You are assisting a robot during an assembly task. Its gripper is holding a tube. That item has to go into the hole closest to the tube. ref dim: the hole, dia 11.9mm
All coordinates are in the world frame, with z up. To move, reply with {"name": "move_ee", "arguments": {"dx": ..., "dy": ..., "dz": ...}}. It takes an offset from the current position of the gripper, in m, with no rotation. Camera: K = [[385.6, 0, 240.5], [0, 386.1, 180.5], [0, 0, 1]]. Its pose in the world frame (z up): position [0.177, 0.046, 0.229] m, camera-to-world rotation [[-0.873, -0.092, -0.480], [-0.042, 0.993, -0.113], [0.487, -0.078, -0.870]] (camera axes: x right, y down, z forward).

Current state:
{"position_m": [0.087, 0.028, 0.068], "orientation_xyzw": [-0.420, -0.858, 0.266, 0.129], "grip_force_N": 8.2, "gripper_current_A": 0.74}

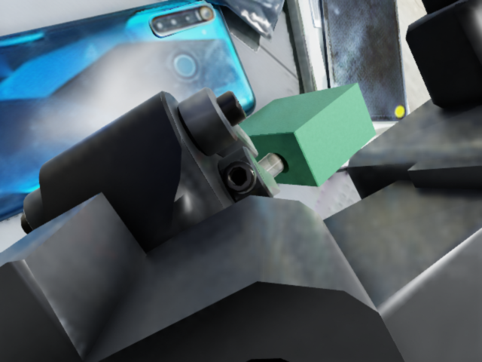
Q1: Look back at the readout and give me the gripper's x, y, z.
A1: [0.087, 0.028, 0.068]
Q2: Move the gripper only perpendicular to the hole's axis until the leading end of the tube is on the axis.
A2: {"name": "move_ee", "arguments": {"dx": -0.001, "dy": 0.002, "dz": -0.002}}
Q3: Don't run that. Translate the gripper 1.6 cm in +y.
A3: {"name": "move_ee", "arguments": {"dx": 0.000, "dy": 0.016, "dz": 0.000}}
